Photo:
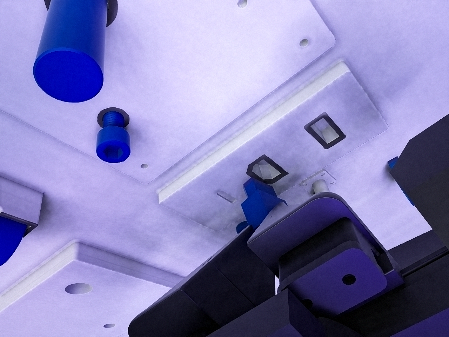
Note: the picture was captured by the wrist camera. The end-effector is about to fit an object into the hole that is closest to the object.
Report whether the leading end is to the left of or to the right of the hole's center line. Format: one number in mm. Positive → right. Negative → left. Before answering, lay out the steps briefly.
Leading end at (256,186), hole at (265,171)
Gap along the axis ≈ 9.2 mm
Pushed straight in, it lands at (252,173)
Its miss has a component of 12.7 px left
Scale that way ≈ 1.9 px/mm
Offset = 12.7 / 1.9 = 6.7 mm
So: -6.7
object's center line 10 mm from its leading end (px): (263,201)
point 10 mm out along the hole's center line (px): (270,186)
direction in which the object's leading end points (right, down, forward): [-0.26, -0.71, 0.66]
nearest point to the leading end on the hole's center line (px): (270,185)
